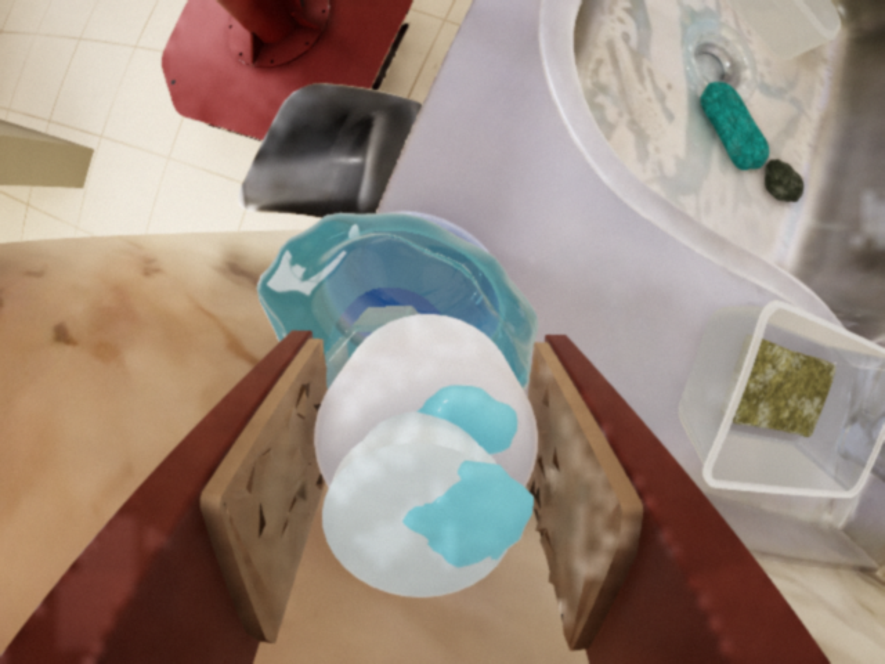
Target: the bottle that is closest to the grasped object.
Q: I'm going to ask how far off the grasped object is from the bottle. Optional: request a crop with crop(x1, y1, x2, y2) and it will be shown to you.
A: crop(190, 200, 600, 610)
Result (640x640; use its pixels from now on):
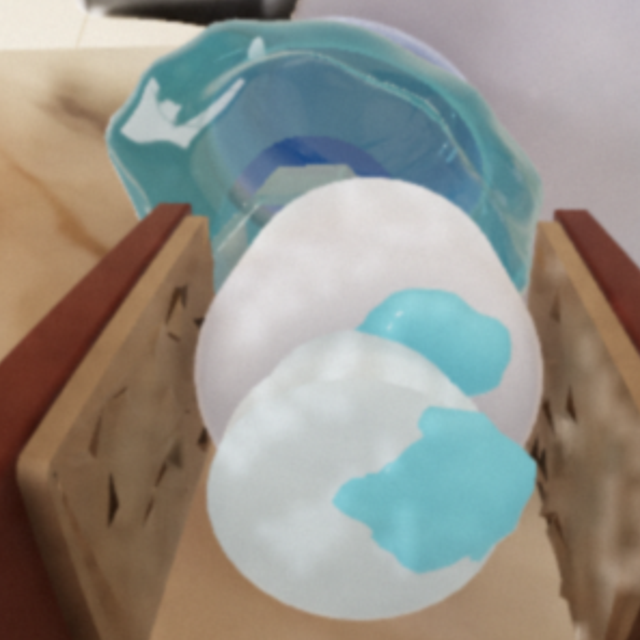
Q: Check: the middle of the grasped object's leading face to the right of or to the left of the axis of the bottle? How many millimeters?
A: right, 8.9 mm
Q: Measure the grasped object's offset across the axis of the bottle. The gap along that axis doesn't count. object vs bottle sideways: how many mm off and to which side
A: 8.9 mm, right
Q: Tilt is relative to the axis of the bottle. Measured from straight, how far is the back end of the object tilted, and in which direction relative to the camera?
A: 2°, toward the camera
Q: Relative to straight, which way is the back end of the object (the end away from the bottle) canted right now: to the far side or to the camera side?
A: Camera side
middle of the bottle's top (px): [299, 288]
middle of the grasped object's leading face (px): [371, 314]
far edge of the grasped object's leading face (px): [344, 431]
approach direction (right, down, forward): [-0.01, -0.22, 0.98]
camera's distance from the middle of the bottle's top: 8.7 cm
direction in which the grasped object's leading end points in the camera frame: [-0.02, -0.18, 0.98]
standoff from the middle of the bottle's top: 7.0 mm
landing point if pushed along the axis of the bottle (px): [372, 293]
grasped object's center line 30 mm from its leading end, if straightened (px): [362, 461]
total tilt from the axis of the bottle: 2°
